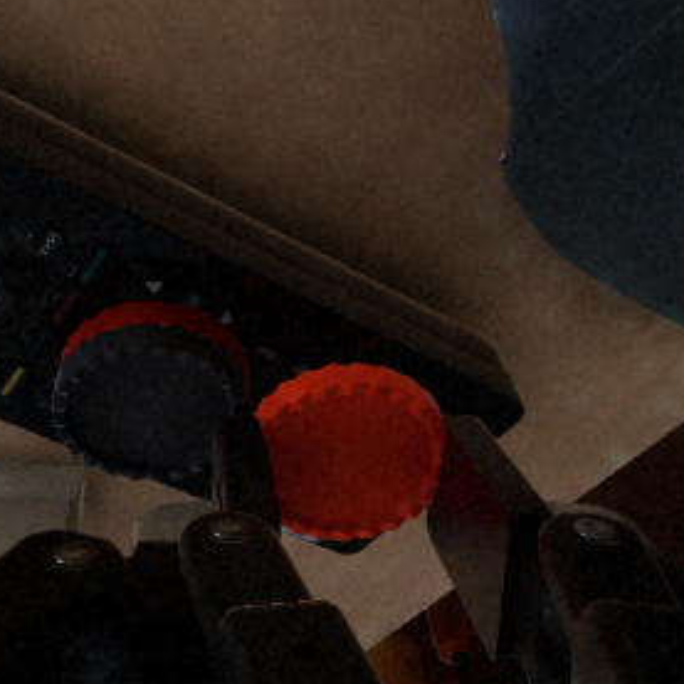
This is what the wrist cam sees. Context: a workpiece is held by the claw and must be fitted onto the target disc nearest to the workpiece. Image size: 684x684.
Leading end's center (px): (342, 442)
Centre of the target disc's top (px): (149, 419)
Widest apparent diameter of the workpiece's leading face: 202 px
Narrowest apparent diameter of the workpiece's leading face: 152 px
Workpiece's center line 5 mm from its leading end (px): (347, 462)
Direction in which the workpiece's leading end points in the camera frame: [0.00, -0.53, 0.85]
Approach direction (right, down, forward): [0.02, -0.65, 0.76]
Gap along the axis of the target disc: 3.6 mm
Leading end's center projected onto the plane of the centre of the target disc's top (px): (340, 426)
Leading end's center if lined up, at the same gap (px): (148, 435)
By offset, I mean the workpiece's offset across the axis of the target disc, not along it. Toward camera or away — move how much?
4.0 mm toward the camera.
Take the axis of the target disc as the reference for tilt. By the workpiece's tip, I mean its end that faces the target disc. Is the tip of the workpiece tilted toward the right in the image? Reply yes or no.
no
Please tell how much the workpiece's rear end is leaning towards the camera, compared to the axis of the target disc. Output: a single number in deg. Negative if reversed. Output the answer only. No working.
8
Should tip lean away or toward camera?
toward
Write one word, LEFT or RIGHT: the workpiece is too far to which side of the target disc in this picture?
RIGHT
